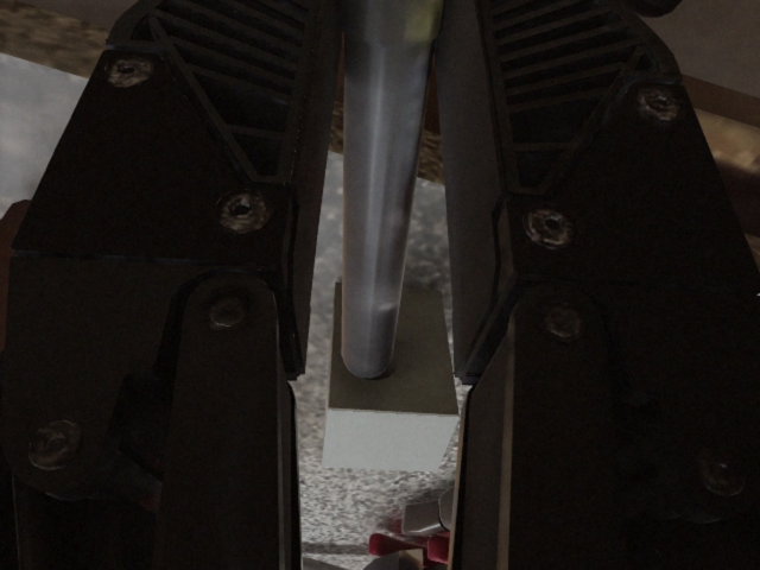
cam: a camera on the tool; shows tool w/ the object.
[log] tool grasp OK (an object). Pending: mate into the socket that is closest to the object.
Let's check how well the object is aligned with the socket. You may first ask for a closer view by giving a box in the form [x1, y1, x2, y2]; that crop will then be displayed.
[290, 240, 520, 470]
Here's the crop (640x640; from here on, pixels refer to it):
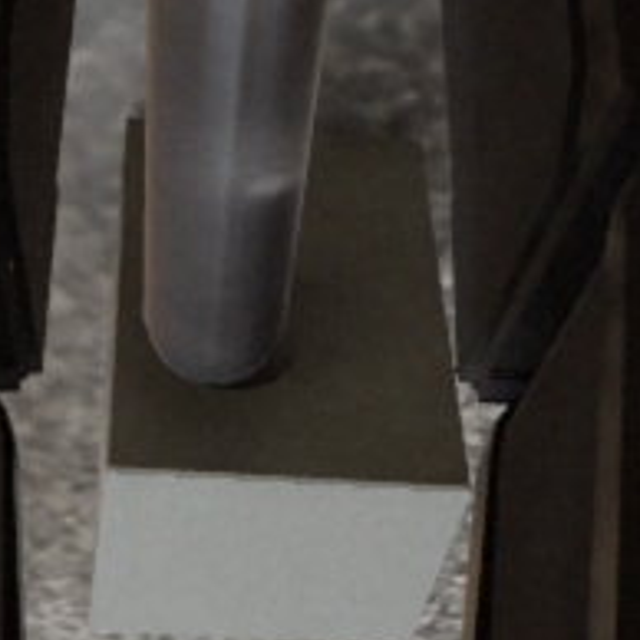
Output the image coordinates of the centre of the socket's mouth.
(230, 328)
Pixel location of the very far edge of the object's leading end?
(223, 283)
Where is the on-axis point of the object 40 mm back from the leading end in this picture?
(232, 71)
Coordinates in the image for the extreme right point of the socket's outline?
(304, 341)
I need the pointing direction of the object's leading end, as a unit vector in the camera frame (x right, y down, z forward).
[-0.06, 0.71, 0.70]
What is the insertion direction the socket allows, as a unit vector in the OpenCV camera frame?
[-0.13, 0.72, 0.68]
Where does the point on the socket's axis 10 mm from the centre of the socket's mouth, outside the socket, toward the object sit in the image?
(240, 273)
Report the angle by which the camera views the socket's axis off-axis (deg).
39°
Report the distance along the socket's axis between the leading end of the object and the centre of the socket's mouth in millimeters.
6.5 mm
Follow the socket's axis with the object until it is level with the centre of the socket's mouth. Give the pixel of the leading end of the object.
(207, 369)
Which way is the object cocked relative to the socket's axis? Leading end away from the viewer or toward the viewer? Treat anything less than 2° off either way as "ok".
ok
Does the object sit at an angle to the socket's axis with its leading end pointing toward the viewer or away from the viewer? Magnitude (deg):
Away, 1°
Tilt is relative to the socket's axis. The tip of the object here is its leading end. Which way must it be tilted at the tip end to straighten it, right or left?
left
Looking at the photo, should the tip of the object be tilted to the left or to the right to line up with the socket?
To the left.
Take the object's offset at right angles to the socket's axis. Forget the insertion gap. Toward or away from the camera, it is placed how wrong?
Too much toward the camera
